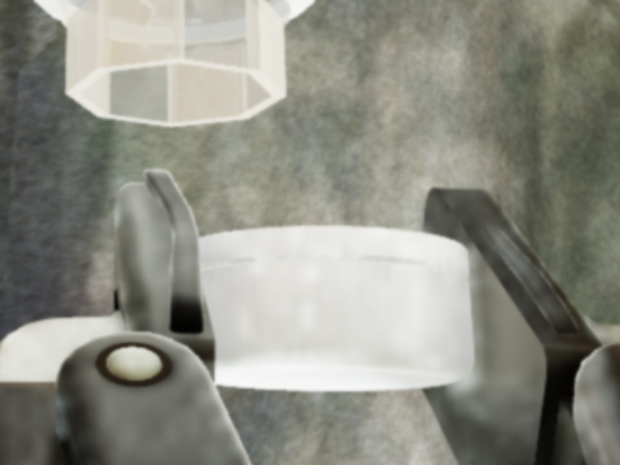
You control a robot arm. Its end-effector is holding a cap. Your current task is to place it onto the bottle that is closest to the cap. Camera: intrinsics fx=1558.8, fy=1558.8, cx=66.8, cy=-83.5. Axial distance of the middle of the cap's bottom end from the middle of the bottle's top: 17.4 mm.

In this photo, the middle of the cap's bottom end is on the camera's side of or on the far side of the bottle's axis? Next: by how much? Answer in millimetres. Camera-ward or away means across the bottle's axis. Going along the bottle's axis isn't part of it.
camera's side, 2.9 mm
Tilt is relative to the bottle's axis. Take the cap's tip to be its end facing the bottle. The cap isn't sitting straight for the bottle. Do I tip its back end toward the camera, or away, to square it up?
Toward
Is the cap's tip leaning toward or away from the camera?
It's leaning toward the camera.
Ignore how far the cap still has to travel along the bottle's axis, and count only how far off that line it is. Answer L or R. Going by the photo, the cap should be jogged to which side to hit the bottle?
L
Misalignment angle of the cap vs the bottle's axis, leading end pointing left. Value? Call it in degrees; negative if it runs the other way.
0
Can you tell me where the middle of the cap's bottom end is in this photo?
(319, 251)
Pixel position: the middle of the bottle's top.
(176, 95)
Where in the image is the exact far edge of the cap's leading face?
(314, 274)
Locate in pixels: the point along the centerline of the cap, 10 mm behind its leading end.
(322, 355)
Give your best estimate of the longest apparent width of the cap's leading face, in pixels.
293 px
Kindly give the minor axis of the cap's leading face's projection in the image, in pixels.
49 px
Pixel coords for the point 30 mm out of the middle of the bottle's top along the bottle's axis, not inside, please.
(179, 386)
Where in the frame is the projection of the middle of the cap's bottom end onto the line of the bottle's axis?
(177, 258)
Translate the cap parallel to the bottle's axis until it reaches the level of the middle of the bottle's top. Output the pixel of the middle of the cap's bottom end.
(311, 84)
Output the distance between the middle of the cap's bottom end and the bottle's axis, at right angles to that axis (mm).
14.4 mm
